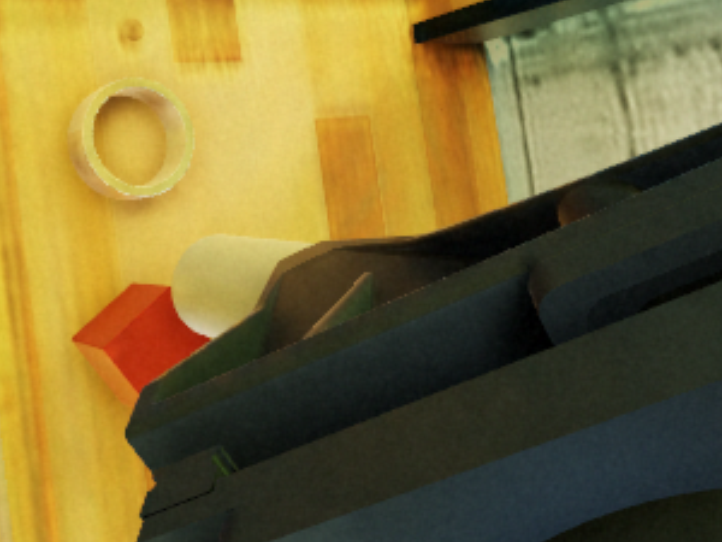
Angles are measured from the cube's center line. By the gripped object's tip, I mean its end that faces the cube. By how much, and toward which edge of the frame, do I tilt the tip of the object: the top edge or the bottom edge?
4° toward the bottom edge
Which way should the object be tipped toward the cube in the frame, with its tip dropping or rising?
dropping
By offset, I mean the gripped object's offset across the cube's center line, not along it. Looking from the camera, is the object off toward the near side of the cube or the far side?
Far side
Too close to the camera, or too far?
Too far.
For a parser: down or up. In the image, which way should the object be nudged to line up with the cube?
down
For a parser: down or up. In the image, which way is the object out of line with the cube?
up
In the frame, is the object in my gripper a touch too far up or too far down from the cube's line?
up
